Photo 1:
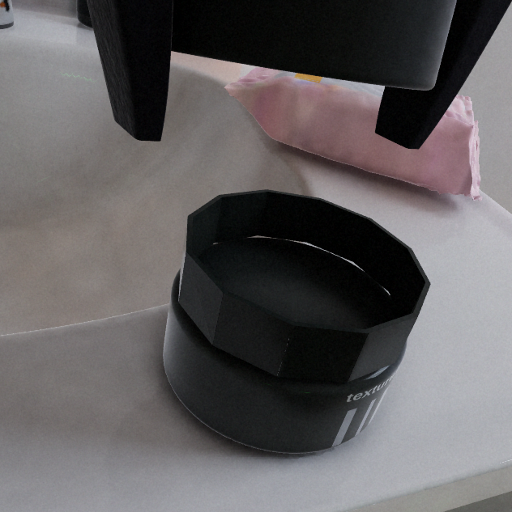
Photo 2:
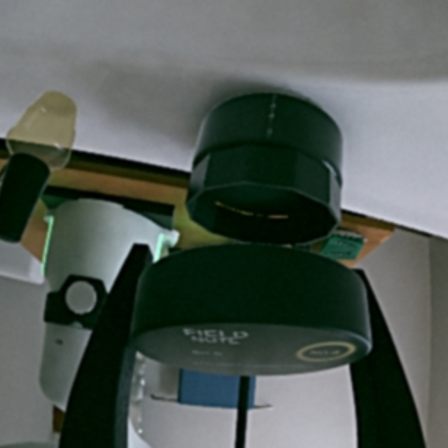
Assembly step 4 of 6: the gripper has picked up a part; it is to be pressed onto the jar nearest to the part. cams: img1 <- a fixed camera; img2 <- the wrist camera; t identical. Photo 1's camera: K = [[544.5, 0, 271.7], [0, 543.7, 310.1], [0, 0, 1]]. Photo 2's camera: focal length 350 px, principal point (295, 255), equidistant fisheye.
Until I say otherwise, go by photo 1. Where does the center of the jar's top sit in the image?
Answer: (308, 249)
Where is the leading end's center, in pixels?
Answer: (283, 65)
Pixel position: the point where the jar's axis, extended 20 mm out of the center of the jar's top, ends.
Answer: (330, 180)
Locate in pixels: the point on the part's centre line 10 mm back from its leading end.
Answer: (290, 19)
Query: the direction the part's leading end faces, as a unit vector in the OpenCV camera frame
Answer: [-0.15, 0.89, 0.43]
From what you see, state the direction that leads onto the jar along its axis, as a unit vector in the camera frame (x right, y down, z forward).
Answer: [-0.22, 0.77, 0.60]
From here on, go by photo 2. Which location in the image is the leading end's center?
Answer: (251, 299)
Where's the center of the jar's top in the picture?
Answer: (261, 220)
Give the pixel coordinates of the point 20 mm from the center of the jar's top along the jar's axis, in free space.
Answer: (256, 266)
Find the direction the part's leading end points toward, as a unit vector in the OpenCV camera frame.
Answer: [-0.03, -0.88, 0.48]
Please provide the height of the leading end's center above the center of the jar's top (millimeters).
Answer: 38 mm
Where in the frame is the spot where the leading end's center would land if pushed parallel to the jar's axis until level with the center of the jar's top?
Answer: (263, 194)
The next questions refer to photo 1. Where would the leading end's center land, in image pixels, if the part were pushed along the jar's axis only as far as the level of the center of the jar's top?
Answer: (252, 202)
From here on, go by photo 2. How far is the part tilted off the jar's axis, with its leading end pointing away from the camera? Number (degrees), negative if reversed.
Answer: +12
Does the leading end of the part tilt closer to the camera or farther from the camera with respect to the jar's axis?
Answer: farther
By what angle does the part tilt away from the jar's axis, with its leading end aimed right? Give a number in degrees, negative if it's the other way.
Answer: -4
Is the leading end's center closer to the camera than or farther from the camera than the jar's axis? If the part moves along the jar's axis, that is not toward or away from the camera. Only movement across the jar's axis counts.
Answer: closer
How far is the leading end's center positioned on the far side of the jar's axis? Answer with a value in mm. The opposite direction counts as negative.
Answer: -25
